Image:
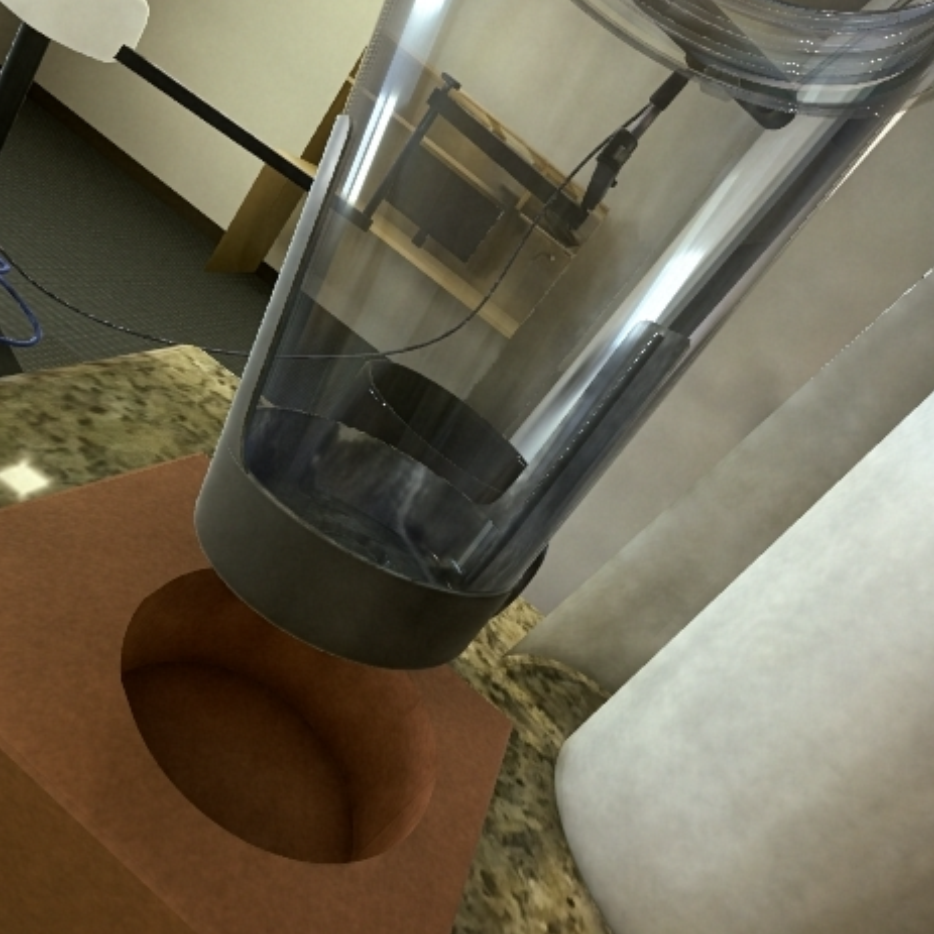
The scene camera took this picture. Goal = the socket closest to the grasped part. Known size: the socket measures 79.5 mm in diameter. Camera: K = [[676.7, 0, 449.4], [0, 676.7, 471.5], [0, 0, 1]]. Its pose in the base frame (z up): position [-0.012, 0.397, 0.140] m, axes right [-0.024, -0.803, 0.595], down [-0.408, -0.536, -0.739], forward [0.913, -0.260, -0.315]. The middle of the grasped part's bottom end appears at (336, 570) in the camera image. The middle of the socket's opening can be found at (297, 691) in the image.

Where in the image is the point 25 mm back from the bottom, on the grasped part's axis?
(387, 480)
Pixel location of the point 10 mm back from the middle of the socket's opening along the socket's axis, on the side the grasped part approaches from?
(320, 663)
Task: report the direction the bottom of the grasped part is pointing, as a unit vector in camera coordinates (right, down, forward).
[-0.50, 0.83, 0.26]
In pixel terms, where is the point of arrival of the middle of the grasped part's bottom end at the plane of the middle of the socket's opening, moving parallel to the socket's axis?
(276, 647)
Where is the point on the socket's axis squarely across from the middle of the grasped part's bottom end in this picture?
(361, 613)
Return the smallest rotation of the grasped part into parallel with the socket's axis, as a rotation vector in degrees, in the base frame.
[7, -5, 0]
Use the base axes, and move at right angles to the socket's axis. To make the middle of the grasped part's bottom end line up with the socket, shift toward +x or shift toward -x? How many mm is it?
-x, 10.2 mm
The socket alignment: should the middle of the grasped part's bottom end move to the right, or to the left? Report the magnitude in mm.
right, 10.4 mm
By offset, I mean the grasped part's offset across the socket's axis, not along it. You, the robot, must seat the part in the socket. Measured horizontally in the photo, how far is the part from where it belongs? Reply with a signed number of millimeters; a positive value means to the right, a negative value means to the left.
-10.4 mm
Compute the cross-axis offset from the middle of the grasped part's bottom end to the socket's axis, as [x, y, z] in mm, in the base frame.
[-10.2, -8.0, 0.0]
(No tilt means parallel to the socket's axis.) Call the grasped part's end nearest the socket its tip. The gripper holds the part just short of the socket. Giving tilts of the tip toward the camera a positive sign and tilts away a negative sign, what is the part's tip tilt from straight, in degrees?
+3°
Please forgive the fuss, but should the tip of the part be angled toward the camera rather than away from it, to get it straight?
No
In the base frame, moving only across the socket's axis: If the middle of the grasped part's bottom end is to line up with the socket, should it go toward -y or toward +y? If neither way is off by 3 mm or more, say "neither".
-y
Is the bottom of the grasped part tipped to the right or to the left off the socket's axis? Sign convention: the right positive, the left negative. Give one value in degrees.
8
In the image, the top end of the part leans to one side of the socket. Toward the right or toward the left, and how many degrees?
Toward the left, 8°
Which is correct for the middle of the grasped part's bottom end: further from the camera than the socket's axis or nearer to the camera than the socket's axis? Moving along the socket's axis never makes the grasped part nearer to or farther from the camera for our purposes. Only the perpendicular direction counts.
further
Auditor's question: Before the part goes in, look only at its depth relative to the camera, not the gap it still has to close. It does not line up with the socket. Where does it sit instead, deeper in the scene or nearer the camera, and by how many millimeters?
Deeper in the scene, 7.7 mm
